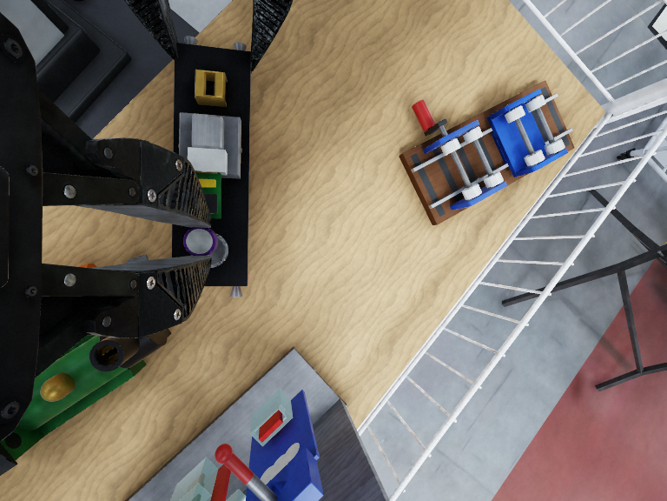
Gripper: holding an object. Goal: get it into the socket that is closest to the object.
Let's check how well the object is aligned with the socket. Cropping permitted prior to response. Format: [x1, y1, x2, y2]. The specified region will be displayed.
[140, 210, 240, 310]
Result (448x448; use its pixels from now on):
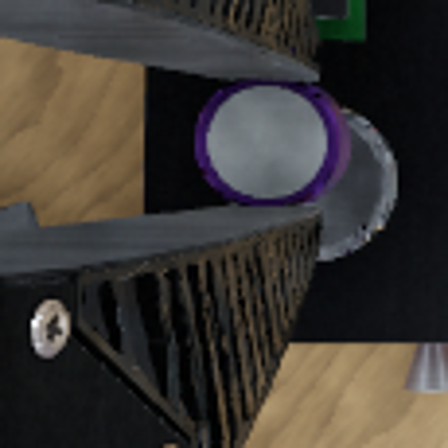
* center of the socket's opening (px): (309, 181)
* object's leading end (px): (282, 143)
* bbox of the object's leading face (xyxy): [212, 77, 351, 209]
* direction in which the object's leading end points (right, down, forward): [-0.18, -0.01, 0.98]
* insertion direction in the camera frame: [-0.18, -0.01, 0.98]
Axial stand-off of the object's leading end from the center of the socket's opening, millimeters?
Unclear when looking along the axis: about 4 to 28 mm. A look from the side would settle it.
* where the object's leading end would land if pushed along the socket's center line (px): (298, 144)
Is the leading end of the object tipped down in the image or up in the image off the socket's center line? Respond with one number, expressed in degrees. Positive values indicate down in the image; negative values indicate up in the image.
0
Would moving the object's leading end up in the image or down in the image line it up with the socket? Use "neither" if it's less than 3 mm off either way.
down
